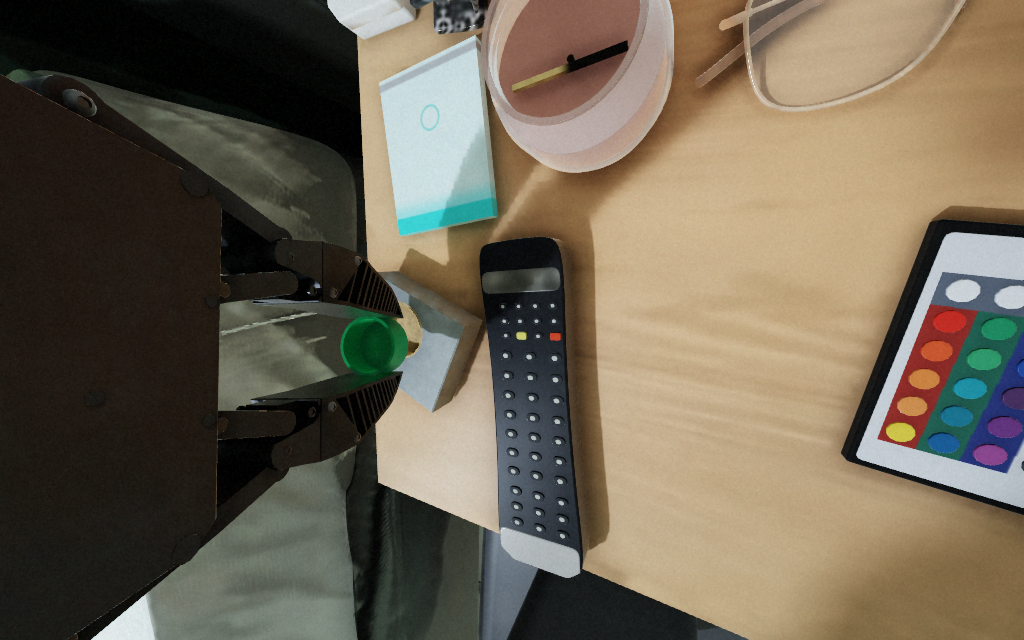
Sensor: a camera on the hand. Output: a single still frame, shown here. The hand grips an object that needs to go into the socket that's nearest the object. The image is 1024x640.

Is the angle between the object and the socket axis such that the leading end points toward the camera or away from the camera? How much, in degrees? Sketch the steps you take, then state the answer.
If it were straight, the object would be seen about 48° from end-on
It's seen about 32° from end-on
Its rear end leans 48 - 32 = 16° toward the camera, so its leading end points away from the camera
Answer: away, 16 degrees

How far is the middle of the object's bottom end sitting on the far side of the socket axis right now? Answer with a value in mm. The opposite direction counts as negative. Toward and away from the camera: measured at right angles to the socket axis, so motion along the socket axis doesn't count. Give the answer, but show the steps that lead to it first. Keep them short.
Leading end at [383, 345], socket at [399, 330]
Gap along the axis ≈ 20.6 mm
Pushed straight in, it lands at [410, 337]
Its miss has a component of 8.0 px toward the camera
Scale that way ≈ 1.23 px/mm
Offset = 8.0 / 1.23 = 6.5 mm
Answer: -6.5

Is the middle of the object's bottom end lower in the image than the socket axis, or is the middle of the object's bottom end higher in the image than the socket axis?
lower

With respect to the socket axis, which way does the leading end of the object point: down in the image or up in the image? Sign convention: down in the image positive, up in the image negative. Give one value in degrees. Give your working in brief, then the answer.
Leading end at [383, 345]
10 mm back along its center line: [373, 345]
If it were straight, that would be at [369, 349]
The difference has a component of 2.5 px up in the image
At about 1.93 px/mm, that's 2.5 / 1.93 = 1.3 mm
Its rear end leans asin(1.3 / 10) = 7° that way, so its leading end points down in the image
Answer: +7

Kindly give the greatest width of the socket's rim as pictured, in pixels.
54 px

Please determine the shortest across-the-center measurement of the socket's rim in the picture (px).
39 px

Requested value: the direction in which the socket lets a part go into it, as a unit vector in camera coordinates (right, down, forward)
[0.43, -0.15, 0.89]

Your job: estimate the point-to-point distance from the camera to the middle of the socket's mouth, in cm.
21.6 cm

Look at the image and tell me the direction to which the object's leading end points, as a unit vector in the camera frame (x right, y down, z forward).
[0.19, 0.04, 0.98]

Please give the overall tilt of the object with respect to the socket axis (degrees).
19 degrees
